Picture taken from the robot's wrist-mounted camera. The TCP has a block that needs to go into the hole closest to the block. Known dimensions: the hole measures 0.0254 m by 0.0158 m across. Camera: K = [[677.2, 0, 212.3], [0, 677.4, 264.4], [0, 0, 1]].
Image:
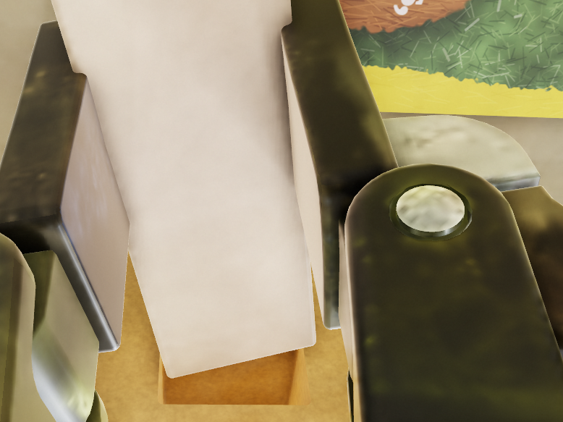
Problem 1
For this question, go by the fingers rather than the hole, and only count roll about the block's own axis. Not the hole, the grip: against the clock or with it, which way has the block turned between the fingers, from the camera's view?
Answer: against
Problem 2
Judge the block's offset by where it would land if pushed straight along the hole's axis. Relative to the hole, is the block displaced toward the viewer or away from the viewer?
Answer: Away from the viewer
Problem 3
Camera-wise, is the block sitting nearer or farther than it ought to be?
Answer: farther
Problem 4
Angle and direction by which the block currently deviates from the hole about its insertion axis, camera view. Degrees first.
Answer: 9° counterclockwise
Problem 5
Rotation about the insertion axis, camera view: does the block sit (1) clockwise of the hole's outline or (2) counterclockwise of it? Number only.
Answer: 2
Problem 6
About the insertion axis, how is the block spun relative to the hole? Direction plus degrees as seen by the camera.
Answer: CCW 9°
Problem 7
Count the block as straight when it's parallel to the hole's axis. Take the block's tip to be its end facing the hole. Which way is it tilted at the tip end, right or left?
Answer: right
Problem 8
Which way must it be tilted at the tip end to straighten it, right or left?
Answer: left
